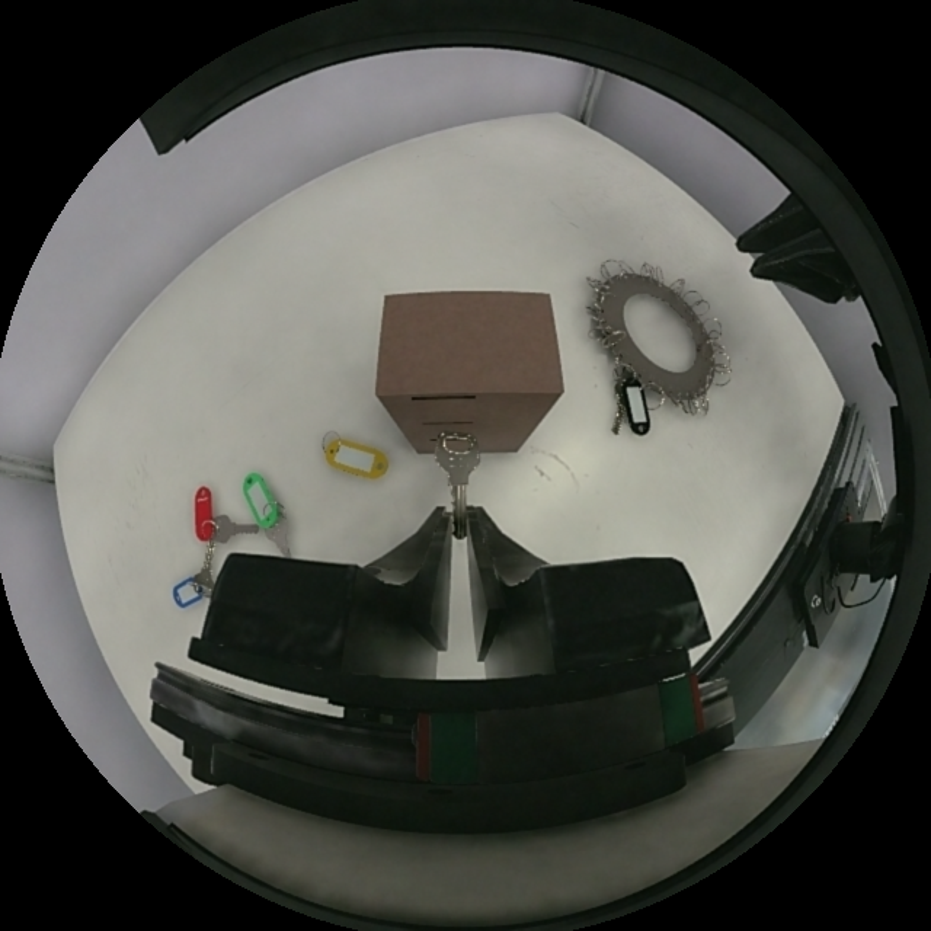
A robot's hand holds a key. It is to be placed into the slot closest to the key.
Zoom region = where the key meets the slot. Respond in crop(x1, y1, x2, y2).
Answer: crop(350, 380, 520, 550)
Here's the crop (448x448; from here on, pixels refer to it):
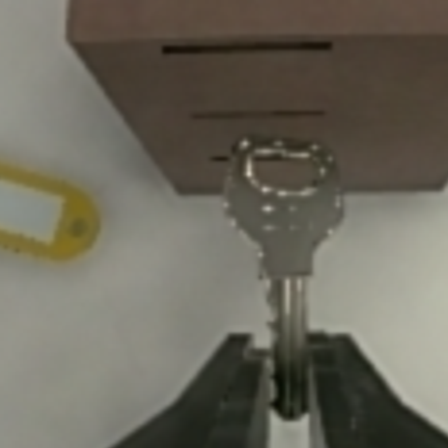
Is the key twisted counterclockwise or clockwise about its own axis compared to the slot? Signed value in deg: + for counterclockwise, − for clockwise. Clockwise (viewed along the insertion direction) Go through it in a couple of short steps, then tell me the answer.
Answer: Across its leading end, its midline runs from (237, 134) to (329, 144)
Matched to the slot, that would run from (233, 140) to (335, 138)
So it's rolled about 27° clockwise
Answer: -27
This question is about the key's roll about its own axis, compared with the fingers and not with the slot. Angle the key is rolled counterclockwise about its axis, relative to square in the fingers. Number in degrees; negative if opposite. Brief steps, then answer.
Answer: Across its leading end, its midline runs from (237, 134) to (329, 144)
Square in the fingers, that would run from (233, 140) to (335, 138)
So it's rolled about 27° clockwise
Answer: -27
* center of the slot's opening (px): (257, 114)
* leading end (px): (284, 139)
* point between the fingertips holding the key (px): (286, 319)
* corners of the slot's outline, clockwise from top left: (187, 113), (326, 110), (325, 115), (190, 118)
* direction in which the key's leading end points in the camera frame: [-0.01, -0.99, 0.15]
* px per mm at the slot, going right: 5.4
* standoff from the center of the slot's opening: 5.1 mm
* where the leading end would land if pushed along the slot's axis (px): (284, 113)
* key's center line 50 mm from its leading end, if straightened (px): (288, 415)
